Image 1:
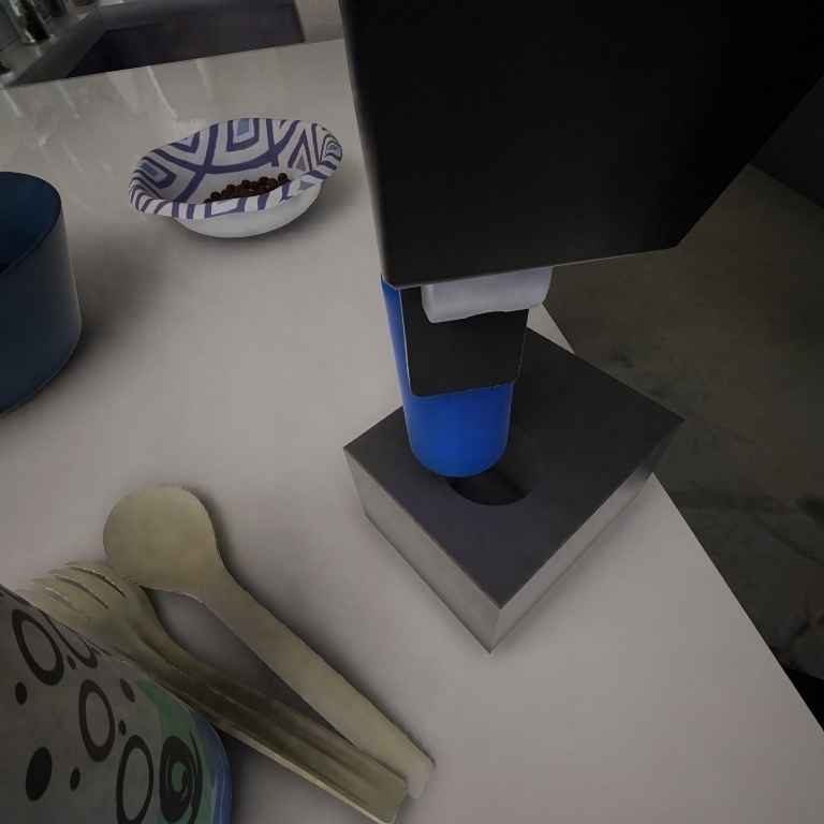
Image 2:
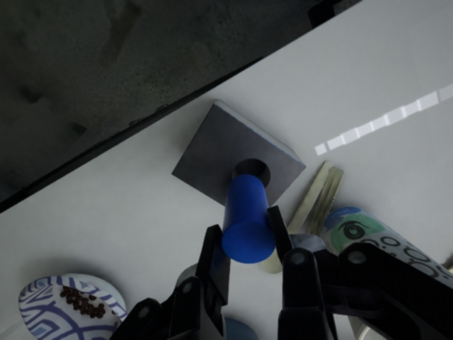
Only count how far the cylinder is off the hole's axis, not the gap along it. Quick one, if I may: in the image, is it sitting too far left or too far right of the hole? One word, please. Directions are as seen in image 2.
left
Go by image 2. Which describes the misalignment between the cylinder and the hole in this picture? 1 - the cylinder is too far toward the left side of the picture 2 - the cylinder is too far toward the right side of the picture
1
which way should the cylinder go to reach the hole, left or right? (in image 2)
right
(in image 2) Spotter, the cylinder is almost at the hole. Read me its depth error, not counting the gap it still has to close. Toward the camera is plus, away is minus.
-10.6 mm
